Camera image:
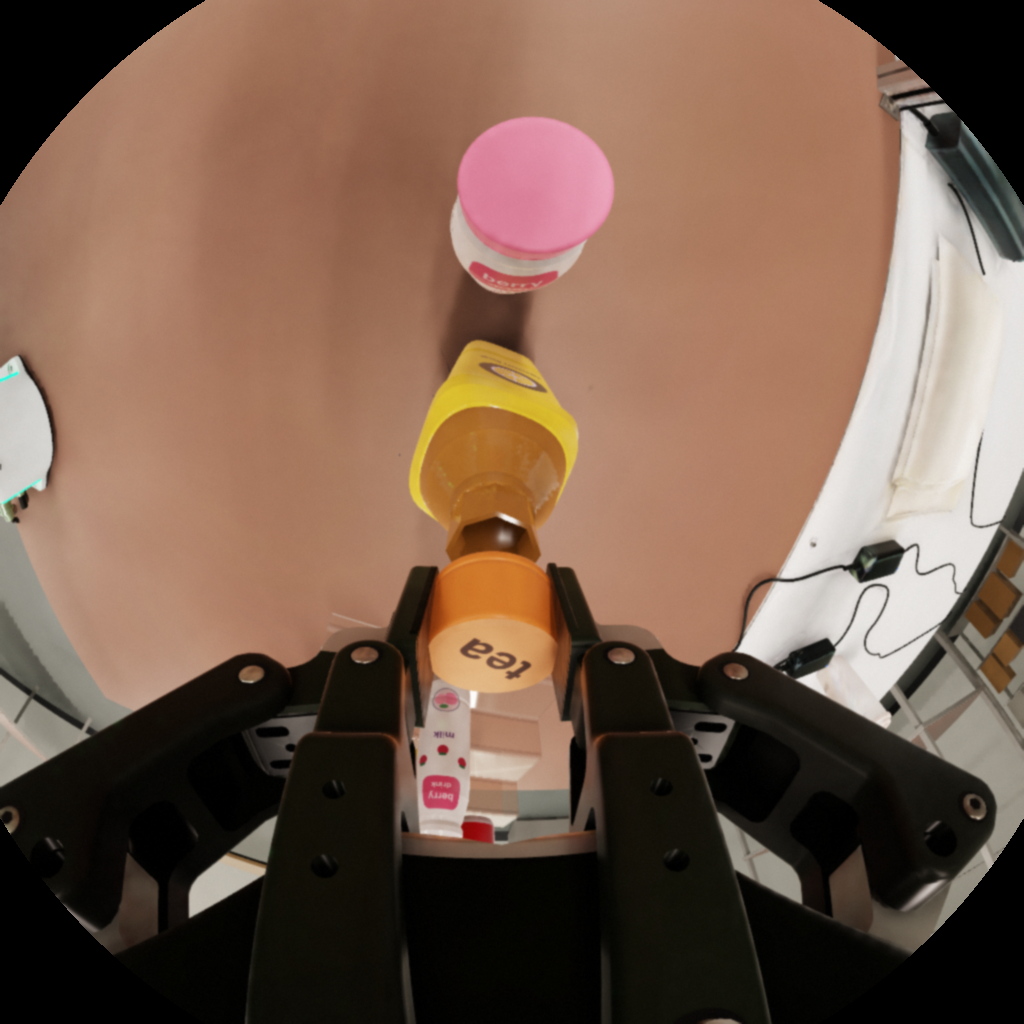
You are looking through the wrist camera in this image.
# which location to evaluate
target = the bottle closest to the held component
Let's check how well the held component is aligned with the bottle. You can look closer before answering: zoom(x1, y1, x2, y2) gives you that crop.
zoom(370, 460, 590, 680)
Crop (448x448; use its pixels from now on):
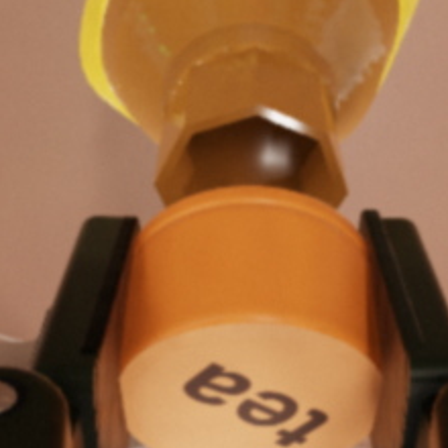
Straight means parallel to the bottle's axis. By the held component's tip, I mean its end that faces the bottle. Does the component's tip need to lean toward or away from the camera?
It needs to lean away from the camera.
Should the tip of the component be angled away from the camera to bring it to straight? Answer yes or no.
yes
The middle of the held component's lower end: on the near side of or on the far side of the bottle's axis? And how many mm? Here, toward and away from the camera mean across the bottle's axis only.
far side, 6 mm
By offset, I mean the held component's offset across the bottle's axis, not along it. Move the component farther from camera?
No
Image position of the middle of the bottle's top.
(251, 189)
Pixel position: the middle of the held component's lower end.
(249, 273)
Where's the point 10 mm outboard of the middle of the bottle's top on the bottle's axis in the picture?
(253, 236)
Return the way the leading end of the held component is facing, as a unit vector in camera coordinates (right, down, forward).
[-0.04, -0.58, 0.81]
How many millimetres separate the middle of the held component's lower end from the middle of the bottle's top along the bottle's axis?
10 mm
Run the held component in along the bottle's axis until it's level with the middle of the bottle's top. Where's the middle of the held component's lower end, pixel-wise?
(248, 223)
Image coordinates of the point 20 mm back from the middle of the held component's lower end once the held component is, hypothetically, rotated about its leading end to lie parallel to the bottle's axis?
(252, 392)
